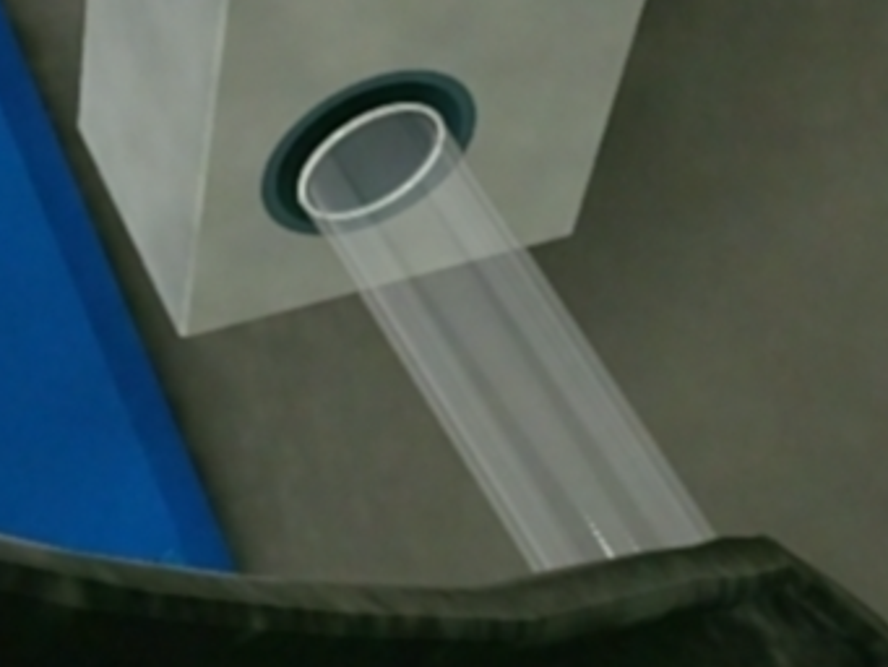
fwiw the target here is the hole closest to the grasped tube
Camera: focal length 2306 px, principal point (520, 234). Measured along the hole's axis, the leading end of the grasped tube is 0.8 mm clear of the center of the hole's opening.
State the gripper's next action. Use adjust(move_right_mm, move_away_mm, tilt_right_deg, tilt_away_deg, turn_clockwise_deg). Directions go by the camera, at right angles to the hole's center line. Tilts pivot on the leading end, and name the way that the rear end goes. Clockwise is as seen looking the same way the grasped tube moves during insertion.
adjust(0.1, 0.4, -2, -3, 0)
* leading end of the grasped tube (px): (371, 160)
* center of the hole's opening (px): (370, 155)
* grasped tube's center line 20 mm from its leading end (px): (502, 364)
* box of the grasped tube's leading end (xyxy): [298, 103, 442, 216]
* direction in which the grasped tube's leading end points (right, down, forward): [-0.49, -0.73, 0.47]
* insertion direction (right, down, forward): [-0.44, -0.73, 0.52]
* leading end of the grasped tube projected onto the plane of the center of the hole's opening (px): (366, 153)
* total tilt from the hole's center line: 4°
